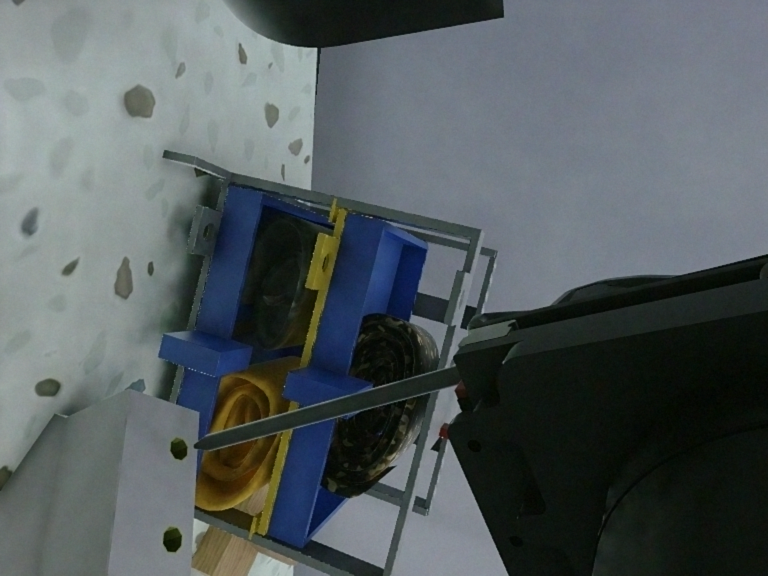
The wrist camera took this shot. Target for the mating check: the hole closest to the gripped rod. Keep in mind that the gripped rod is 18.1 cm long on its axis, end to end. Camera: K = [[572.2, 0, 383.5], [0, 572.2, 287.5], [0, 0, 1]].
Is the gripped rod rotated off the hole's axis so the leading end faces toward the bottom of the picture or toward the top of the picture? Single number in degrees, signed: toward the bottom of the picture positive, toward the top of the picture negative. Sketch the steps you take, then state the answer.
Leading end at (194, 446)
50 mm back along its center line: (294, 419)
If it were straight, that would be at (292, 409)
The difference has a component of 10.4 px toward the bottom of the picture
At about 2.72 px/mm, that's 10.4 / 2.72 = 3.8 mm
Its tail end leans asin(3.8 / 50) = 4° that way, so its leading end points toward the top of the picture
Answer: -4
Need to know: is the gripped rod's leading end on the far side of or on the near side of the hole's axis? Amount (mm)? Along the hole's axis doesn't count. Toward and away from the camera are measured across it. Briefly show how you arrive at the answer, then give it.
Leading end at (194, 446), hole at (179, 448)
Gap along the axis ≈ 12.0 mm
Pushed straight in, it lands at (173, 454)
Its miss has a component of 6.6 px to the near side
Scale that way ≈ 1.87 px/mm
Offset = 6.6 / 1.87 = 3.5 mm
Answer: Near side, 3.5 mm
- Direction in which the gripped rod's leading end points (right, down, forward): [-0.87, 0.31, 0.38]
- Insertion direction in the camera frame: [-0.85, 0.38, 0.37]
